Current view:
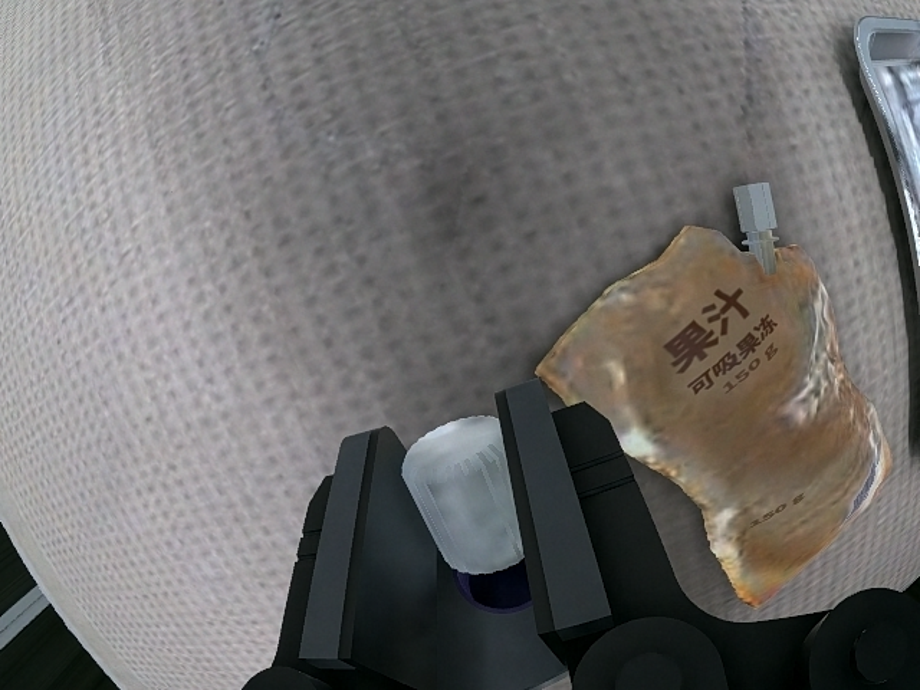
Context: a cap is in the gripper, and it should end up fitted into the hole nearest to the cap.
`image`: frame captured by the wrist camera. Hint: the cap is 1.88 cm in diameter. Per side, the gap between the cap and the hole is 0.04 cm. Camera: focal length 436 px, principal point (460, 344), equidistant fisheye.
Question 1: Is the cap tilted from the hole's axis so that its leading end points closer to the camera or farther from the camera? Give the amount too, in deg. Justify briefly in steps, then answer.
Leading end at (494, 537)
20 mm back along its center line: (454, 443)
If it were straight, that would be at (472, 487)
The difference has a component of 58.2 px farther from the camera
At about 5.73 px/mm, that's 58.2 / 5.73 = 10.2 mm
Its rear end leans asin(10.2 / 20) = 31° that way, so its leading end points closer to the camera
Final answer: Closer, 31 deg
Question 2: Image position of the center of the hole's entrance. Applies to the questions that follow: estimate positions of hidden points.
(504, 563)
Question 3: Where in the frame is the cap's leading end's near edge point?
(509, 569)
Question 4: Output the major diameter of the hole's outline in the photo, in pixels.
96 px
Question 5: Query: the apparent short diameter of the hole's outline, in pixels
87 px
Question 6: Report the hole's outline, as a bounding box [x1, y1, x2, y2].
[457, 520, 552, 608]
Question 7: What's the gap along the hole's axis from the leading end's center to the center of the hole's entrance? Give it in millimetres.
15.3 mm
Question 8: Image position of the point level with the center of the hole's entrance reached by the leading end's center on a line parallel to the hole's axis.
(505, 562)
